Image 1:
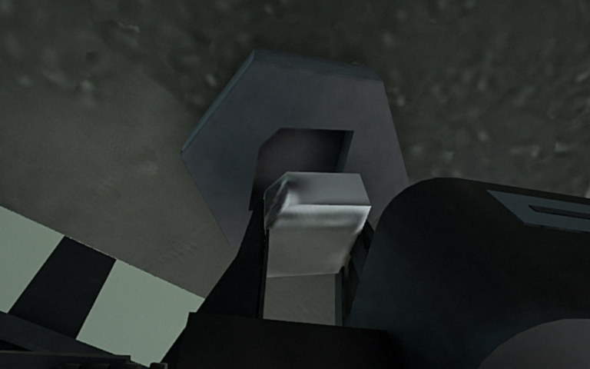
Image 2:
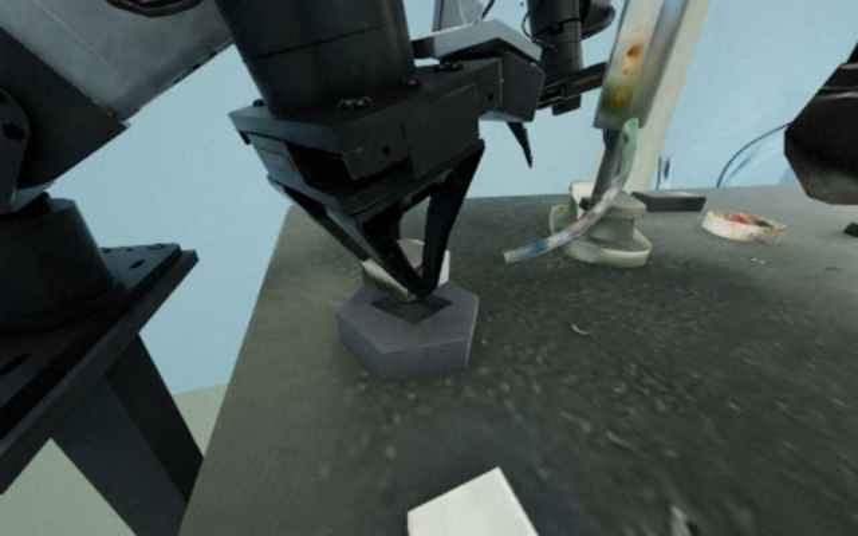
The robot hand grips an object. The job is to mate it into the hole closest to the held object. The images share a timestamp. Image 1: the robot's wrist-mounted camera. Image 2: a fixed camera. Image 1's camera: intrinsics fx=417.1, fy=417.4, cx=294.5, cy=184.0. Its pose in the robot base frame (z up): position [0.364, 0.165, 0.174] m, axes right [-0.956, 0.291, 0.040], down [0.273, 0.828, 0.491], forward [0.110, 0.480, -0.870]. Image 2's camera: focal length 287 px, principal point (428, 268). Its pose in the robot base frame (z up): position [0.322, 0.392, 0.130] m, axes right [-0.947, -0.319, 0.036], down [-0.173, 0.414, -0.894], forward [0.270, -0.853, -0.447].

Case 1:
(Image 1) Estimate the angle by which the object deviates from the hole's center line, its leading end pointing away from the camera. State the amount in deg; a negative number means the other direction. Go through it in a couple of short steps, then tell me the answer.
If it were straight, the object would be seen about 34° from end-on
It's seen about 36° from end-on
Its rear end leans 36 - 34 = 2° farther from the camera, so its leading end points closer to the camera
=> -2

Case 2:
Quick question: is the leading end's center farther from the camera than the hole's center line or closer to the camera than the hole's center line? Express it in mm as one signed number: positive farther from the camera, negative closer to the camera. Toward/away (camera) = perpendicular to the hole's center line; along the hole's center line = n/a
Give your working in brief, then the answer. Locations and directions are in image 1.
Image 1: leading end at (304, 213), hole at (298, 172)
Image 2: leading end at (406, 282), hole at (411, 303)
Let g be the gap along the axis, d the offset away from image 1's camera, and s the offset to the right in image 1
s ≈ 0.4 mm
In image 1 it looks 15.3 mm out along the axis: 0.47 g + 0.88 d = 15.3
In image 2 it looks 12.8 mm out along the axis: 0.83 g - 0.47 d - 0.3 s = 12.8
Solving: g = 19.5 mm, d = 7.0 mm
=> 7.0

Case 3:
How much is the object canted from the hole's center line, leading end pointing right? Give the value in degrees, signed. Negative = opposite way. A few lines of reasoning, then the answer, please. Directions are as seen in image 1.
Leading end at (304, 213)
20 mm back along its center line: (308, 248)
If it were straight, that would be at (307, 246)
The difference has a component of 0.7 px right
At about 2.99 px/mm, that's 0.7 / 2.99 = 0.2 mm
Its rear end leans asin(0.2 / 20) = 1° that way, so its leading end points left
=> -1
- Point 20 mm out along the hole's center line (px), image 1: (301, 198)
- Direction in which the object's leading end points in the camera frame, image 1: [-0.06, -0.53, 0.84]
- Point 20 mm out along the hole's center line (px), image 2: (411, 276)
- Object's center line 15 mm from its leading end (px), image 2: (405, 260)
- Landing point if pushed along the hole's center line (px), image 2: (406, 308)
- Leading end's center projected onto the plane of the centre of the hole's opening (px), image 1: (301, 187)
